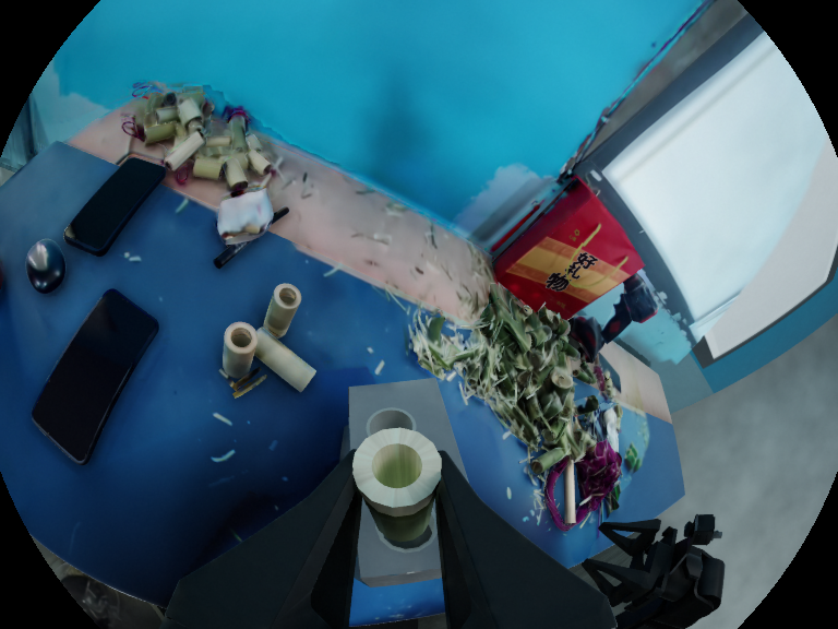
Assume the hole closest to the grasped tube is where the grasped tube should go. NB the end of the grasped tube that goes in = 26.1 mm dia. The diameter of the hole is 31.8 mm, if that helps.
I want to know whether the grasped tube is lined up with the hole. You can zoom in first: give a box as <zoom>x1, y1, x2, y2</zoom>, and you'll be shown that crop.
<zoom>300, 380, 520, 600</zoom>
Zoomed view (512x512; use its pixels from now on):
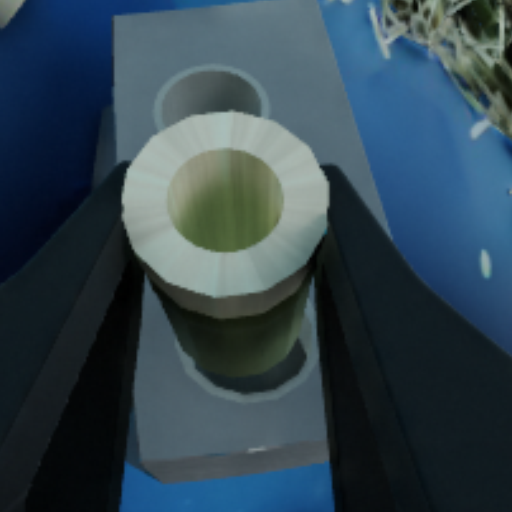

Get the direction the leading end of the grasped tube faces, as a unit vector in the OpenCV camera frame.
[-0.02, 0.79, 0.62]

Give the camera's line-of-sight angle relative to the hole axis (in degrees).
18°

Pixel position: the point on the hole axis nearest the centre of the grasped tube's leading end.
[245, 287]

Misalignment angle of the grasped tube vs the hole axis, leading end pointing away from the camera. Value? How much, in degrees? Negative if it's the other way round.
5

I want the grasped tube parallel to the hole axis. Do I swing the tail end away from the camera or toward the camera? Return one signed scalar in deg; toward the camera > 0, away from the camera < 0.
-5

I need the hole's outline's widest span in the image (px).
129 px

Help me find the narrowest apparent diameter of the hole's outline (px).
112 px

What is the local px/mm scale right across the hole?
4.1

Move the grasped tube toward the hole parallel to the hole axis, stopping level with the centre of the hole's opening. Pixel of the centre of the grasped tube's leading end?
[241, 362]

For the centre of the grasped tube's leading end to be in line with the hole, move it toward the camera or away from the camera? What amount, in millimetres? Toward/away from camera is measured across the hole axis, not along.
away, 7.1 mm

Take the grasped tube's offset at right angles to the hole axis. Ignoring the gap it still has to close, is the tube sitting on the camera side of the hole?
Yes

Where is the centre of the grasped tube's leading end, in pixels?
[236, 318]

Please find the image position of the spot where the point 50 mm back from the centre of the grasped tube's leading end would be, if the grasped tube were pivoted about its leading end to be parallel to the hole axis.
[226, 209]

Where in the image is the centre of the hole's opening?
[248, 335]
